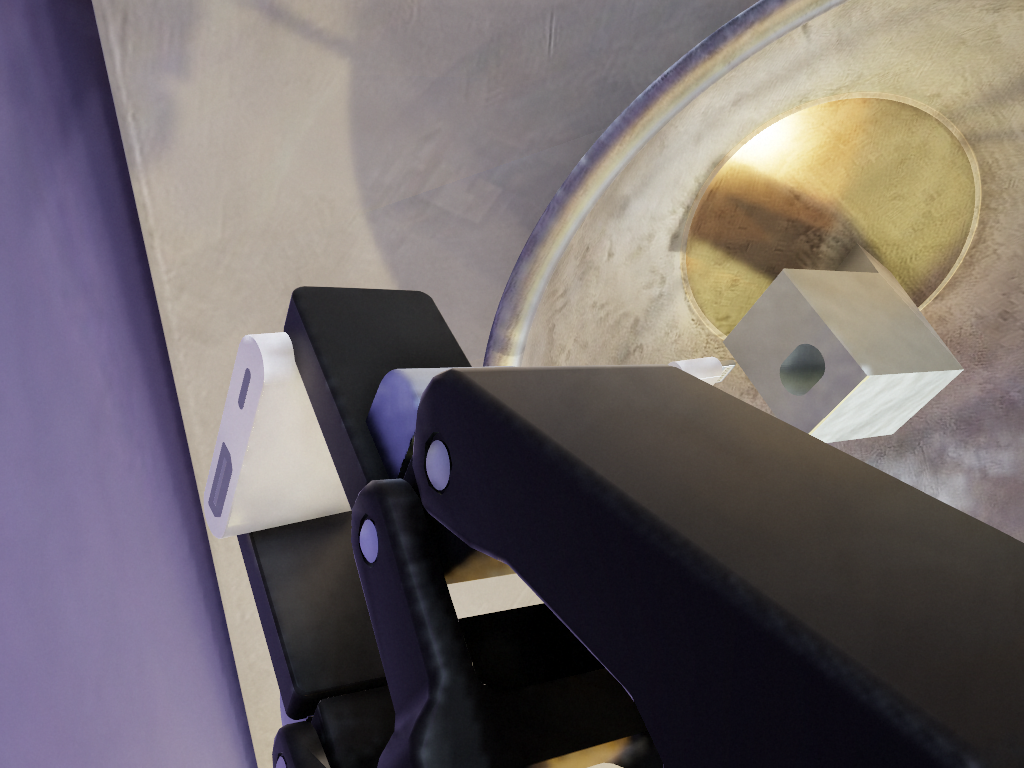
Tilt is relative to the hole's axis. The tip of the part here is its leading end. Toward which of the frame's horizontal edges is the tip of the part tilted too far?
Toward the top edge

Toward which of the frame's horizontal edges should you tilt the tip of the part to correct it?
Toward the bottom edge

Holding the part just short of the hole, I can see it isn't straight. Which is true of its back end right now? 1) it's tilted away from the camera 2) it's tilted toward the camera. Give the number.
2

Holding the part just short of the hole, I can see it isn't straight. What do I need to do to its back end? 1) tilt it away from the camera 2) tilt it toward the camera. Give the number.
1

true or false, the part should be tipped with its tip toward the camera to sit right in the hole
true

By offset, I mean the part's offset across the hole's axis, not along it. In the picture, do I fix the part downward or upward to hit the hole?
Fix it downward in the picture.

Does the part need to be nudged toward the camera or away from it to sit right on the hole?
Toward it
